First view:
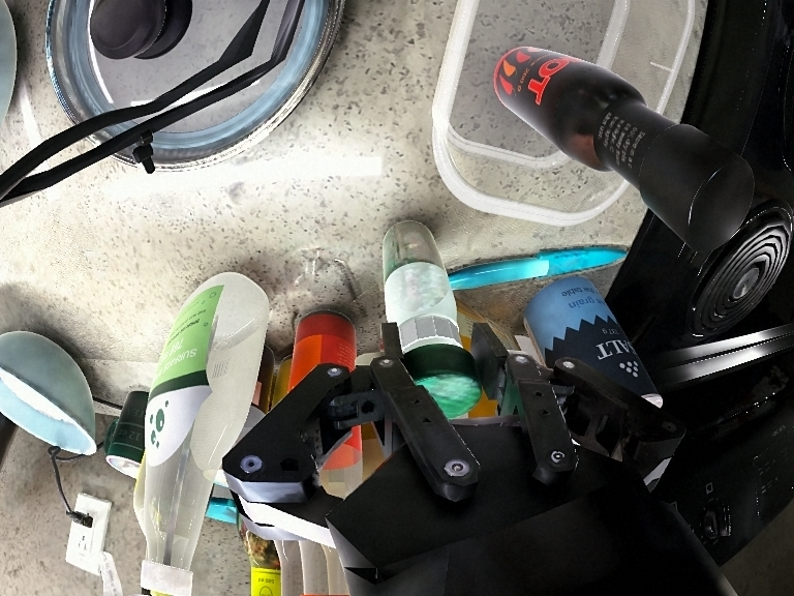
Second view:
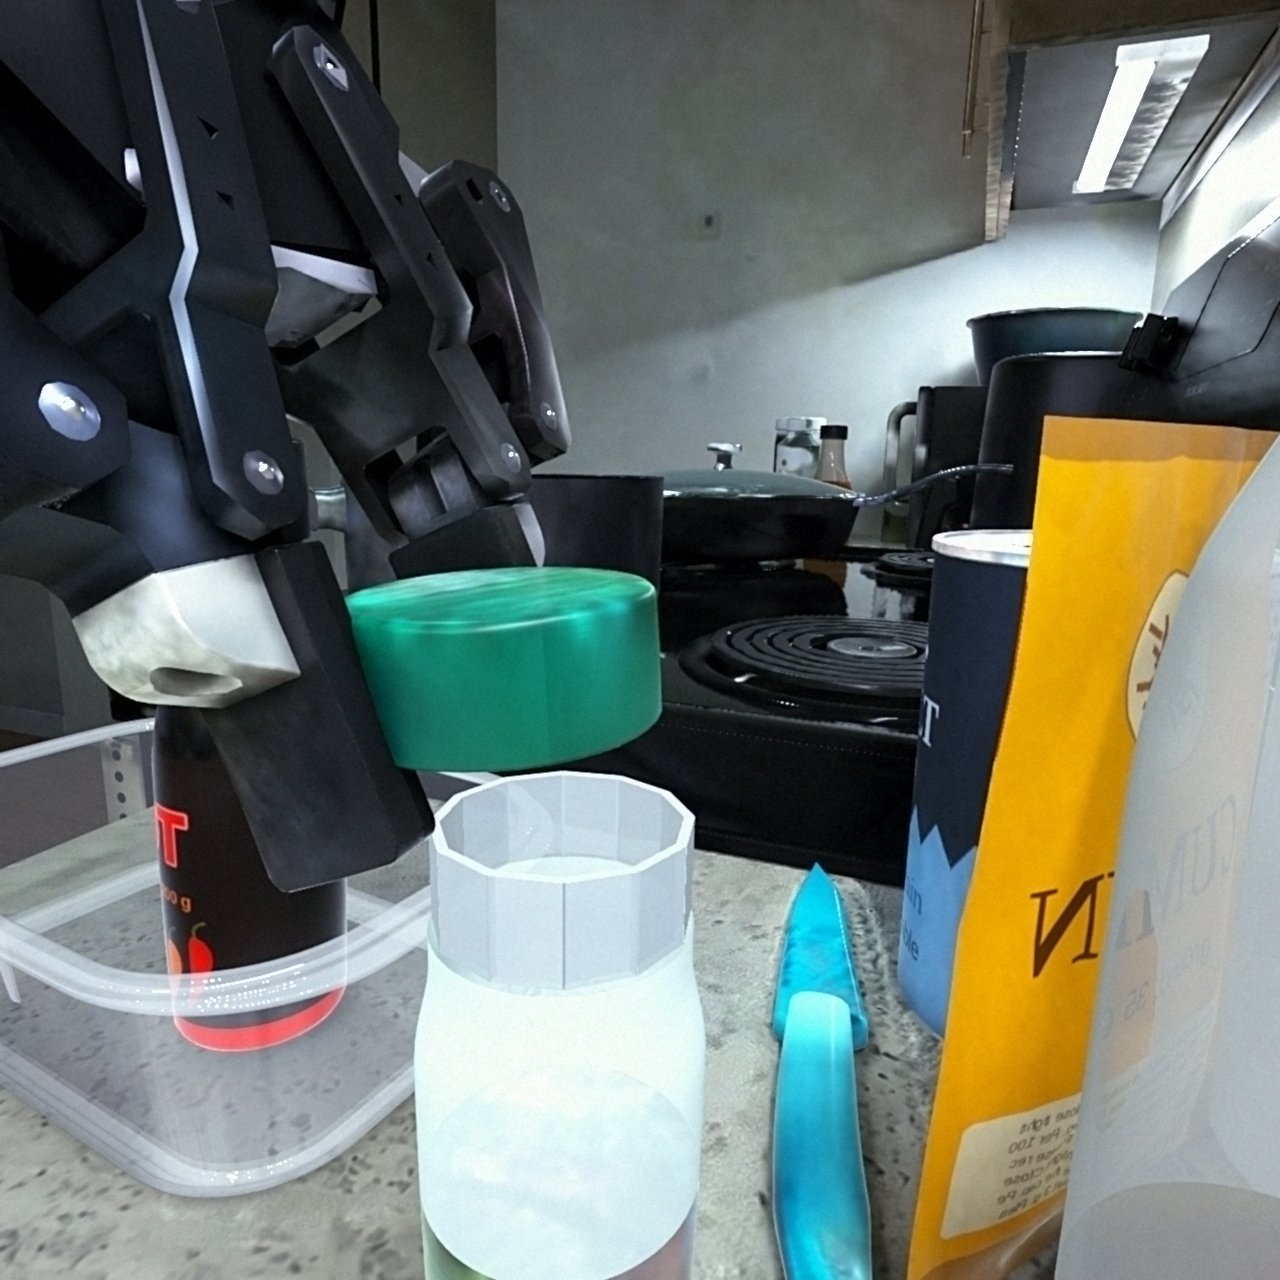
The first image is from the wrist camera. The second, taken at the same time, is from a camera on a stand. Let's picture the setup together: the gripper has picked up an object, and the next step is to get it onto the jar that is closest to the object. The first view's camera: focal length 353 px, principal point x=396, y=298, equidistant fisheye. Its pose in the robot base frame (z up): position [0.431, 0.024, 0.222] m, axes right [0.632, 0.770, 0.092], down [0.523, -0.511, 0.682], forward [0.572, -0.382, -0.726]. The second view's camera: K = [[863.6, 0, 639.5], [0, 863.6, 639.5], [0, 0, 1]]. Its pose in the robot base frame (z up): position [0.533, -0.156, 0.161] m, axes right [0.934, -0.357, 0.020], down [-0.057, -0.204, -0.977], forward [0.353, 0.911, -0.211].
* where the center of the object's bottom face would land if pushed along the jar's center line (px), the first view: x=429, y=349
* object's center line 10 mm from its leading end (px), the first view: x=436, y=387
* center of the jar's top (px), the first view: x=430, y=358
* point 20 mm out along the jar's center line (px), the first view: x=436, y=389
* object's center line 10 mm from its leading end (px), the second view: x=502, y=645
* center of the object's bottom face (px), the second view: x=507, y=717
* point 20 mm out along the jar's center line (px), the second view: x=563, y=677
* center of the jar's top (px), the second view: x=563, y=818
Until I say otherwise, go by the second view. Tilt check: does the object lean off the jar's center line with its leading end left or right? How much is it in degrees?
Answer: 3.1° right
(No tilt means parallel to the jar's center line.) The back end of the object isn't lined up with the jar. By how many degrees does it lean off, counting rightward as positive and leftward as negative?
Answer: -3.1°
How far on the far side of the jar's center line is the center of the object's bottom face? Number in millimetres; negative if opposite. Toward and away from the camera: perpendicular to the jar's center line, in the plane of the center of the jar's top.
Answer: 2.5
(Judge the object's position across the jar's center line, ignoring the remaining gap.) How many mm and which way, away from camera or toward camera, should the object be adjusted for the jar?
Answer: 2.5 mm toward the camera.
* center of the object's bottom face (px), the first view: x=433, y=371
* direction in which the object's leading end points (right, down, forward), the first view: [-0.07, -0.65, 0.76]
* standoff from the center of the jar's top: 13.9 mm
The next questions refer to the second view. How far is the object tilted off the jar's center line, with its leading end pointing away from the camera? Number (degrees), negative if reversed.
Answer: 0.1
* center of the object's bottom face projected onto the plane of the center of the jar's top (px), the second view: x=509, y=813
